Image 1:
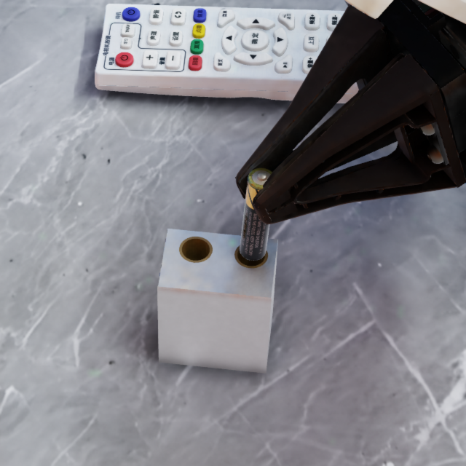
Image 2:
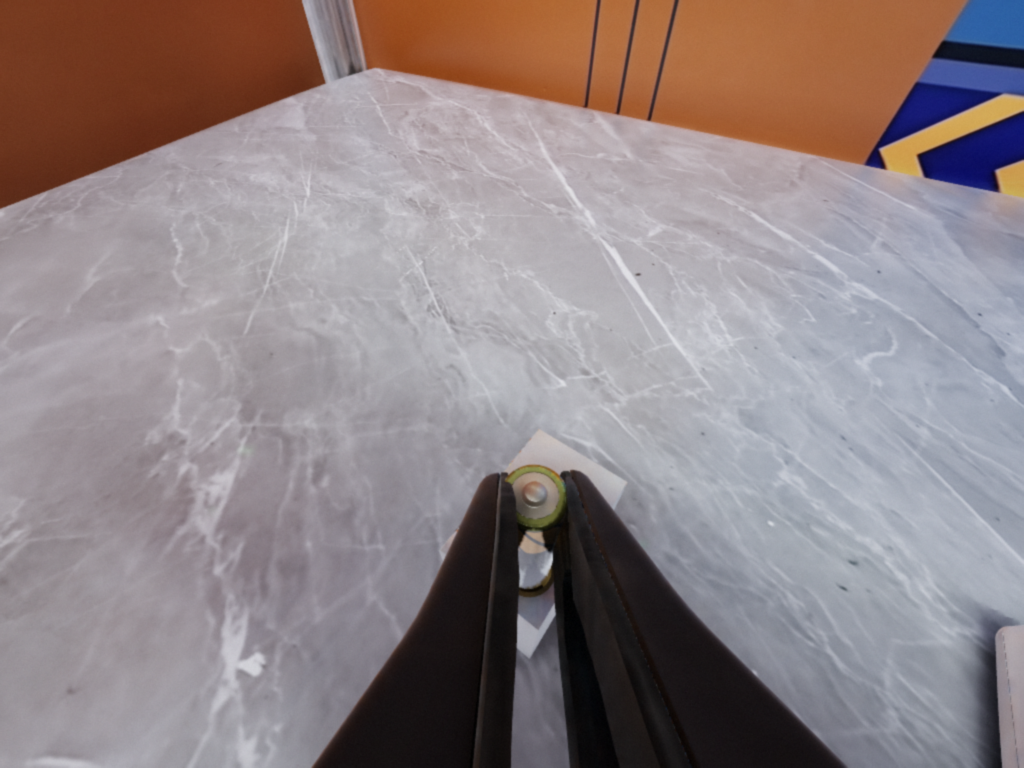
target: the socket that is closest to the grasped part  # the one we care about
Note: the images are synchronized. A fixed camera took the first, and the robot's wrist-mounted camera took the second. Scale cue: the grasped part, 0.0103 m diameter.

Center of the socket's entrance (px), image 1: (251, 255)
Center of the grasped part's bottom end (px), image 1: (252, 251)
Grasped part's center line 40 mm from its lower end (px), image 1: (261, 183)
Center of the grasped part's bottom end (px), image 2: (527, 565)
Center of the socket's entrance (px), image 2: (528, 567)
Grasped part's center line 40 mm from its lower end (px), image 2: (533, 502)
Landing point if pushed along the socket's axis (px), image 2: (527, 568)
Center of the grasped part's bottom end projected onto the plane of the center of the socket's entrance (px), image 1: (252, 255)
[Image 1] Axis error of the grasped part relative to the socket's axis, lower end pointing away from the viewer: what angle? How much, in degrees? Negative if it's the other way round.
-0.8
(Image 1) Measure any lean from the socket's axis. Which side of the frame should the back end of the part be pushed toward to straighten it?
Left
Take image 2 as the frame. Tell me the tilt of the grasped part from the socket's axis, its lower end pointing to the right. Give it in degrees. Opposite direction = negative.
0.3
